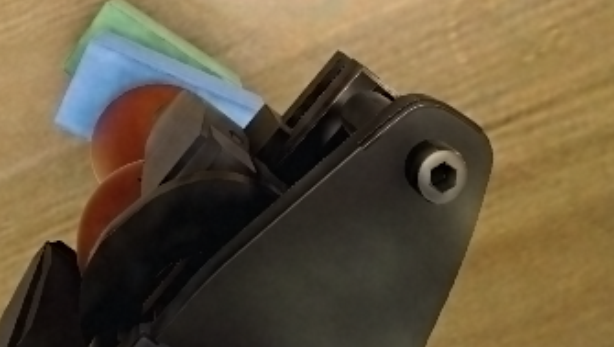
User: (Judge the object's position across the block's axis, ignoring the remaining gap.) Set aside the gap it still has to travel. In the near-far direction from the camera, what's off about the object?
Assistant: It's too far from the camera.

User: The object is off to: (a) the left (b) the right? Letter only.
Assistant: b

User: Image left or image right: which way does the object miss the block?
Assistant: Image right
